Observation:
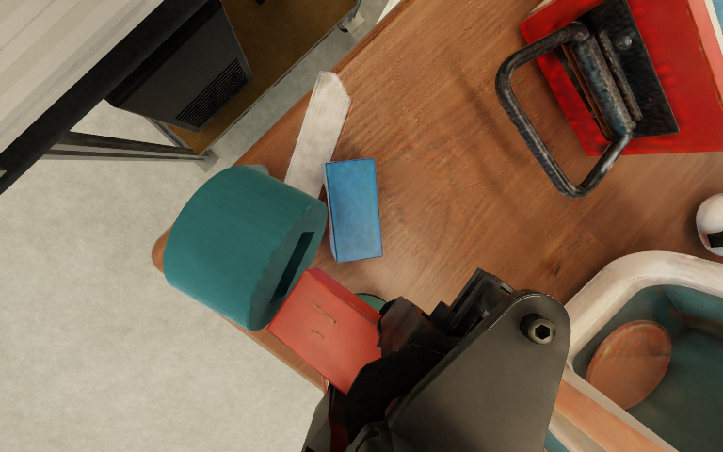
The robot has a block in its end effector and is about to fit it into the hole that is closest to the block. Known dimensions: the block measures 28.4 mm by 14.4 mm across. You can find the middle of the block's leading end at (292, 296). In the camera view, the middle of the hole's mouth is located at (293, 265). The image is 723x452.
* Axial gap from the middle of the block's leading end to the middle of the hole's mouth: 5.4 mm
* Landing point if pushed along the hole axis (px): (280, 290)

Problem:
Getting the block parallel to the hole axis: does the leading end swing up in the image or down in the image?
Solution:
Down

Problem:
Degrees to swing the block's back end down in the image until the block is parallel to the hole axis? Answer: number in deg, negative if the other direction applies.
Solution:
-9
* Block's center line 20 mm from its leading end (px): (331, 327)
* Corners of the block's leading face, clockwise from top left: (304, 268), (317, 266), (281, 320), (264, 329)

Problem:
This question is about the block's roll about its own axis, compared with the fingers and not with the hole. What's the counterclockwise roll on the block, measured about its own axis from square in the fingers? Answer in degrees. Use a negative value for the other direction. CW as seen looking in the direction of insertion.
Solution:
-1
